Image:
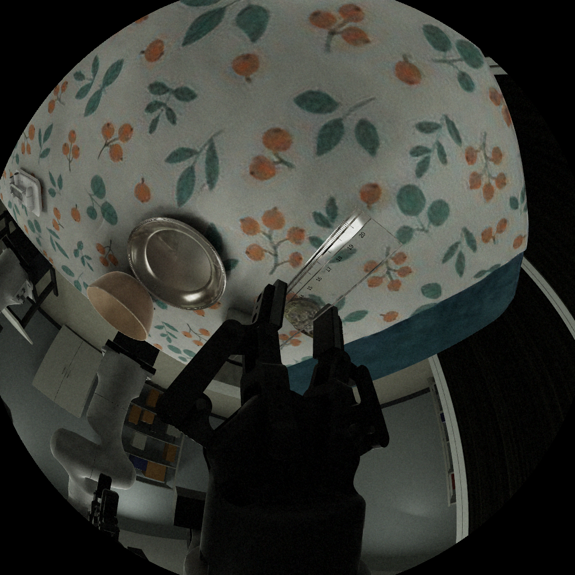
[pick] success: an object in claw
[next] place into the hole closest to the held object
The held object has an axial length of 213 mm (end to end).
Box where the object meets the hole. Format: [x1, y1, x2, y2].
[180, 330, 280, 430]
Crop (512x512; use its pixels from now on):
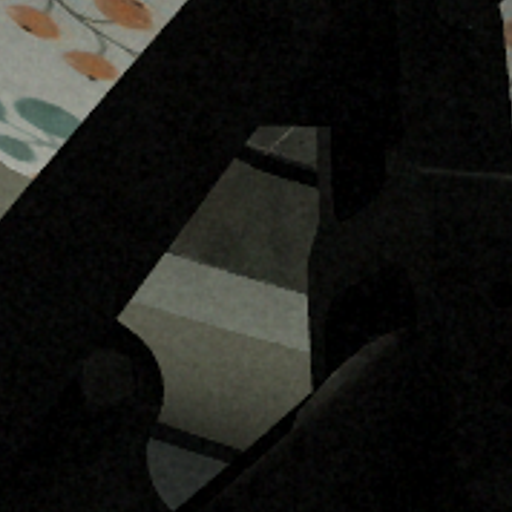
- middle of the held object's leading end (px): (301, 165)
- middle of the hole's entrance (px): (298, 172)
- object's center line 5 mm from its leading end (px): (308, 158)
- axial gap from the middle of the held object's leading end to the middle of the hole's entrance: 4.2 mm
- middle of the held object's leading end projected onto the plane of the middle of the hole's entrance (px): (296, 171)
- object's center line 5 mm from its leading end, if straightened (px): (307, 157)

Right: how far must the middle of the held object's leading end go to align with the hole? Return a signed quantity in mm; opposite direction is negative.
0.3

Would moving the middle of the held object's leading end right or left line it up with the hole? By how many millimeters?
right, 0.3 mm

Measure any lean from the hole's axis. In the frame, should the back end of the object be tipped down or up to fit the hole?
up

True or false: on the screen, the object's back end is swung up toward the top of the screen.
False
